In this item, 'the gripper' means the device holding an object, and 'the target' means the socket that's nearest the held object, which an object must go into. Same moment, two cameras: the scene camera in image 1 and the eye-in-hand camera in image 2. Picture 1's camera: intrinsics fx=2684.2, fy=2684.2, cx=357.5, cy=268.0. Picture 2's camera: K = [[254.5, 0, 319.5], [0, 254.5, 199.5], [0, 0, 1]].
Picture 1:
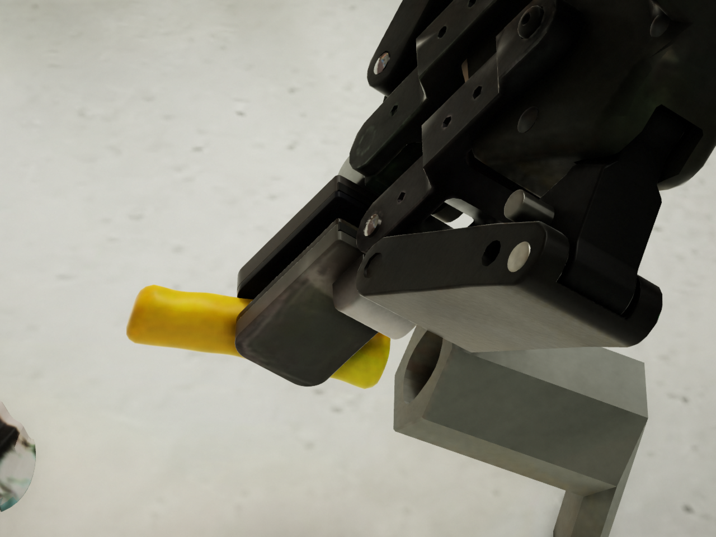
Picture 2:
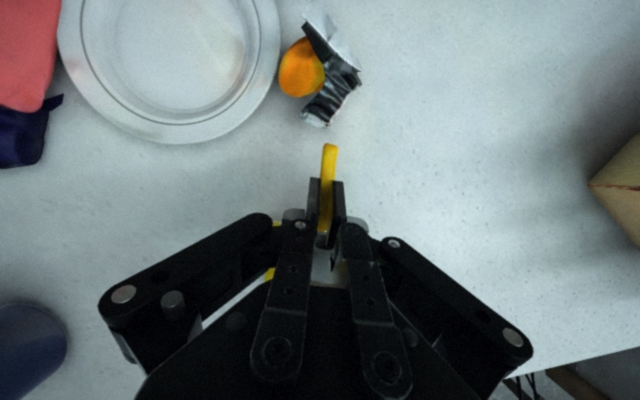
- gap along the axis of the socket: 9.2 mm

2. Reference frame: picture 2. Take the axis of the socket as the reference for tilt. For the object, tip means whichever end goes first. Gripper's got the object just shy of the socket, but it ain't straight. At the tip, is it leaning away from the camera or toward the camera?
Toward

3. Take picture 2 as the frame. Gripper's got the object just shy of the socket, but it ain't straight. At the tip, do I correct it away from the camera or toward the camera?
Away
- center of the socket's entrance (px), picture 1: [422, 362]
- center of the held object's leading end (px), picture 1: [386, 359]
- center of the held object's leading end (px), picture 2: [318, 229]
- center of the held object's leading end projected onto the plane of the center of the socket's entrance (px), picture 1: [426, 374]

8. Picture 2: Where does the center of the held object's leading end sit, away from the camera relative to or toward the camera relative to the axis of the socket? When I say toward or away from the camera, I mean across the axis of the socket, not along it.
toward

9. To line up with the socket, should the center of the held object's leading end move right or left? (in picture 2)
right

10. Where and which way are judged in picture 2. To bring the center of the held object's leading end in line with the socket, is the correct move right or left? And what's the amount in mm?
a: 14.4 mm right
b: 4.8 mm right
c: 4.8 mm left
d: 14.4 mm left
b
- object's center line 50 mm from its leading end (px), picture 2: [331, 149]
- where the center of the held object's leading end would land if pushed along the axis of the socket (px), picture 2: [315, 242]
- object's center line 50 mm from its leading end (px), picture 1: [146, 313]
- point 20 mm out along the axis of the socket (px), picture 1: [335, 330]

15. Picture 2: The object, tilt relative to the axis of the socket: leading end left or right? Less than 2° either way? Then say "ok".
right

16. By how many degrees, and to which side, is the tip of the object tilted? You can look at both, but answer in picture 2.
3° to the right
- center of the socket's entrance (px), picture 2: [323, 241]
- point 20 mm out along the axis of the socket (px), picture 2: [329, 214]

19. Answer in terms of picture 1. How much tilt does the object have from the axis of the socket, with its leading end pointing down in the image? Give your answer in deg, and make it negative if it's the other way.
-8
